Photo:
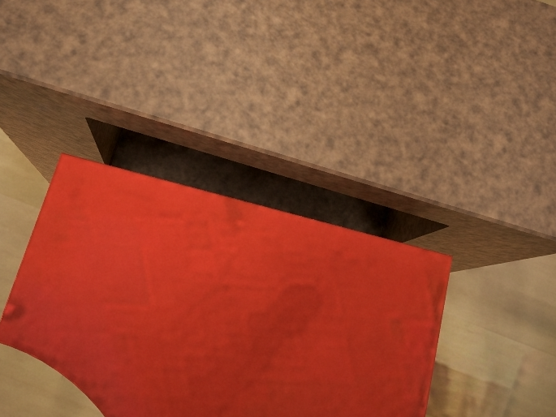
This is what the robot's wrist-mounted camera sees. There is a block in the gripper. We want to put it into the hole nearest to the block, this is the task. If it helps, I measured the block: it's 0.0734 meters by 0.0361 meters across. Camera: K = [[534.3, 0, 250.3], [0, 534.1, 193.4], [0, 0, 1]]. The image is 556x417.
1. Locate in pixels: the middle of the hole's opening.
(257, 195)
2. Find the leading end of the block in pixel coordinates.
(251, 221)
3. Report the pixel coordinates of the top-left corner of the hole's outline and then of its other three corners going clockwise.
(84, 116), (450, 226), (379, 250), (107, 171)
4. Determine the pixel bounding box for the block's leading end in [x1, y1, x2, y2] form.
[60, 151, 454, 273]
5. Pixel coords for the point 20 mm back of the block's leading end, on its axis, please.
(226, 314)
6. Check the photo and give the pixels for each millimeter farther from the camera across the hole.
1.1
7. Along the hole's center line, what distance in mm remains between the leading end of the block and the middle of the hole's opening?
8.2 mm
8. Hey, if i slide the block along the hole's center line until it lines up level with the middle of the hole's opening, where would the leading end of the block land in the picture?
(261, 185)
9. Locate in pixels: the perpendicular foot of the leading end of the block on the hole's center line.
(248, 228)
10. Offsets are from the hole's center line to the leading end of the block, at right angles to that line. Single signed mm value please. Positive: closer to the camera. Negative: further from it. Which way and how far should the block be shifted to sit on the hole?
-8.4
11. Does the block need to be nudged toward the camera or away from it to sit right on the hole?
Away from it
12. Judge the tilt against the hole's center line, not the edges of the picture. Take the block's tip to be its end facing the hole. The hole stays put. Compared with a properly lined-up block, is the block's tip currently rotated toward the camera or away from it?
The tip is rotated 2° toward the camera.
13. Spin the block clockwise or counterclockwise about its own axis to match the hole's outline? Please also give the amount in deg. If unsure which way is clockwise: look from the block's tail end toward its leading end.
6° clockwise
